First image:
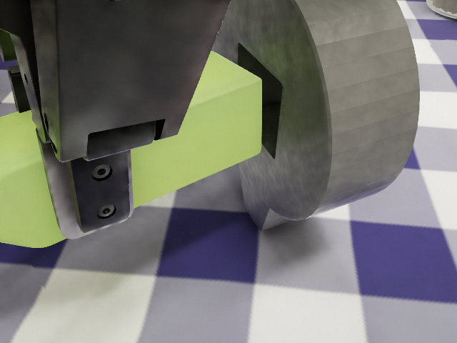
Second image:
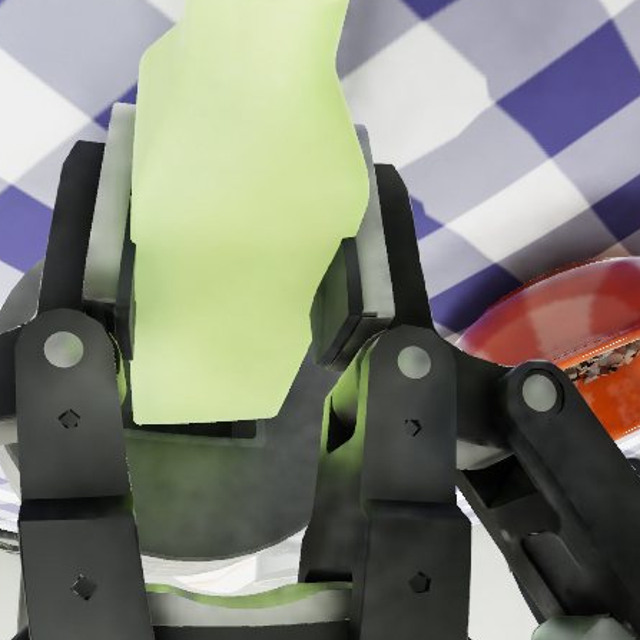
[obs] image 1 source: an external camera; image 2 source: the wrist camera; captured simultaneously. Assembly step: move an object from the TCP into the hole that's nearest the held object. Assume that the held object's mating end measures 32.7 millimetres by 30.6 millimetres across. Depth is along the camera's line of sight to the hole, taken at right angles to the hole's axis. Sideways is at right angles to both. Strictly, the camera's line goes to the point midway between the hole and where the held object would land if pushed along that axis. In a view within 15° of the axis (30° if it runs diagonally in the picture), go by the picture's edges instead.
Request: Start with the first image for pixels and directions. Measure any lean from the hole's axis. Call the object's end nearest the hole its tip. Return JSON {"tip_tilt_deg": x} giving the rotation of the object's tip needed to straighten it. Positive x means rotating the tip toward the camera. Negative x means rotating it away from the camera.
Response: {"tip_tilt_deg": 7}

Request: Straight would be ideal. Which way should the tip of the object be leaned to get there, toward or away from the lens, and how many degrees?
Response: Toward the lens, 7°

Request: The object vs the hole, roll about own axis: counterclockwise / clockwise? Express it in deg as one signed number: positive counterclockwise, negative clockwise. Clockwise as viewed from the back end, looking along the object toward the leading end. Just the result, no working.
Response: 5

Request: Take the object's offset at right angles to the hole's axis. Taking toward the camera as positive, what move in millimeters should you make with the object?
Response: 1.3 mm

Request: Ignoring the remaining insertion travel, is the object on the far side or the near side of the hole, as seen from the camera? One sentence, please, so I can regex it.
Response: It is on the far side.

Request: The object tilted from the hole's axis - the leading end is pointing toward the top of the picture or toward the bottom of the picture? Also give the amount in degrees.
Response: up, 6°

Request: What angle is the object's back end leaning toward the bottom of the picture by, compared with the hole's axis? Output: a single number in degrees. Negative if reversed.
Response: 6

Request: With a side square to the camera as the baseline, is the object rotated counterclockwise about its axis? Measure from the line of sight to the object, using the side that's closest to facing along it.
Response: no

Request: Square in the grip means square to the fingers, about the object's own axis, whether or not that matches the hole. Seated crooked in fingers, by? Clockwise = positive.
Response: -6°

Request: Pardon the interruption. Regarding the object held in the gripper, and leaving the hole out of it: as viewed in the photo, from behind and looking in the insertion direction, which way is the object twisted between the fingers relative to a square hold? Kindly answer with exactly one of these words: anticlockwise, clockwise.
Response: anticlockwise

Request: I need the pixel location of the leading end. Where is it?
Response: (240, 99)

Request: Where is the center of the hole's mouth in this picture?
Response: (256, 100)

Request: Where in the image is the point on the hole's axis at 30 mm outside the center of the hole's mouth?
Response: (180, 119)

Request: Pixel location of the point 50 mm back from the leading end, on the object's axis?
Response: (113, 147)

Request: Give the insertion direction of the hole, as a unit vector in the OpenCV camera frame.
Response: [0.92, -0.28, 0.29]

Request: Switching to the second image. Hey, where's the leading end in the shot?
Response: (199, 368)

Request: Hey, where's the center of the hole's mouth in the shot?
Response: (185, 374)

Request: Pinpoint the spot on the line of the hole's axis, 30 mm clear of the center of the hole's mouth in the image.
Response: (216, 318)

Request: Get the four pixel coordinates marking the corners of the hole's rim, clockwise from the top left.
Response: (118, 307), (251, 326), (258, 440), (109, 426)

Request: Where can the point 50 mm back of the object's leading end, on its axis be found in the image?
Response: (220, 249)

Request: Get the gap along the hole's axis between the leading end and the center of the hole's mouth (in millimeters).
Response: 5.7 mm

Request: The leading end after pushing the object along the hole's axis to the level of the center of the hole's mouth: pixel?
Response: (193, 377)

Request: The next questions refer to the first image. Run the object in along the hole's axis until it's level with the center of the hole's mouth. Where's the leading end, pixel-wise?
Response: (254, 96)

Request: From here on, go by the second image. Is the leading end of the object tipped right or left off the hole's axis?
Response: right

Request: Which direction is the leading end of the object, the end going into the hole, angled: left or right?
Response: right
